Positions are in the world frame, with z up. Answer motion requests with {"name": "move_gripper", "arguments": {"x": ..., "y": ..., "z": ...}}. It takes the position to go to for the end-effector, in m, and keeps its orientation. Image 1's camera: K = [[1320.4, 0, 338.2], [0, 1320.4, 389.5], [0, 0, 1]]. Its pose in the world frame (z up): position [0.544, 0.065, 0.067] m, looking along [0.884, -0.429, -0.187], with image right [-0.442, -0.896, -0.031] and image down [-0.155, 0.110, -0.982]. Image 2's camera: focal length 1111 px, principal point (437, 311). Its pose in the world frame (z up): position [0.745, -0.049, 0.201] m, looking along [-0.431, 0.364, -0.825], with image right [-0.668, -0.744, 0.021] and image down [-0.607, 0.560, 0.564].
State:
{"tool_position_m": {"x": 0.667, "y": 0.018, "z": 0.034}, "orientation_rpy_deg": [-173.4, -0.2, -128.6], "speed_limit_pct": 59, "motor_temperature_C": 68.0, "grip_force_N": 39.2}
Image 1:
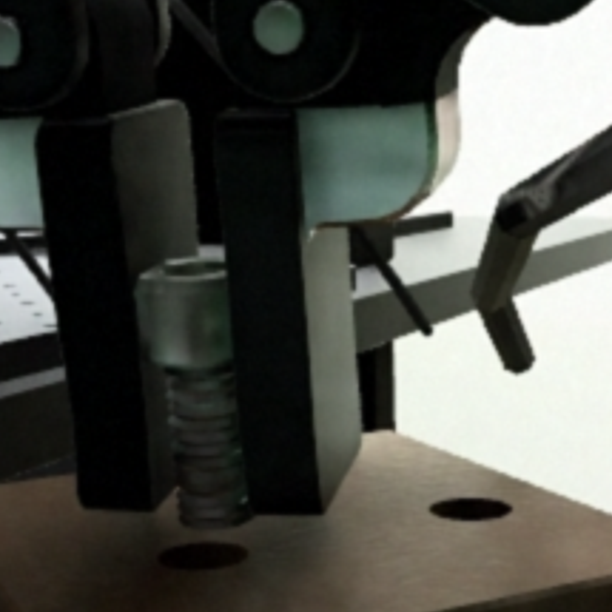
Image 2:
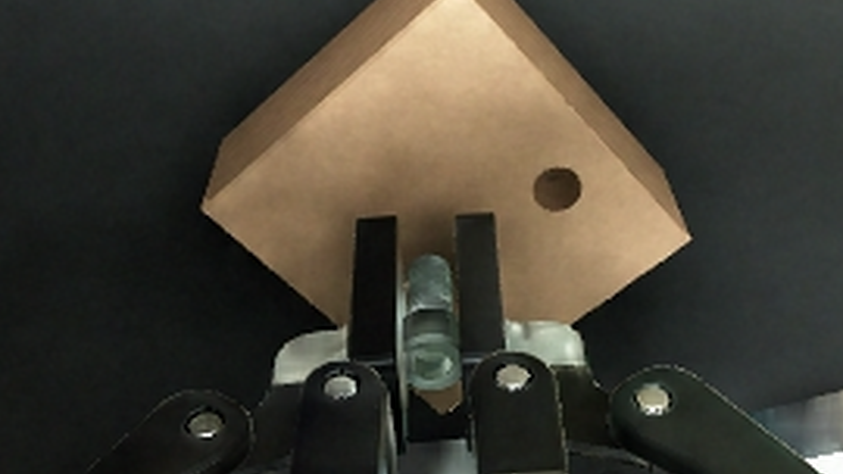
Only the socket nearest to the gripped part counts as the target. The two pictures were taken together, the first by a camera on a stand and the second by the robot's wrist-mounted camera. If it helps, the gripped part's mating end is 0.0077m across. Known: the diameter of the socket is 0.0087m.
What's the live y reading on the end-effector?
0.018 m
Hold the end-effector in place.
{"name": "move_gripper", "arguments": {"x": 0.667, "y": 0.018, "z": 0.034}}
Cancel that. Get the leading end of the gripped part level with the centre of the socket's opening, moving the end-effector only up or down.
{"name": "move_gripper", "arguments": {"x": 0.667, "y": 0.018, "z": 0.031}}
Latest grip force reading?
39.2 N
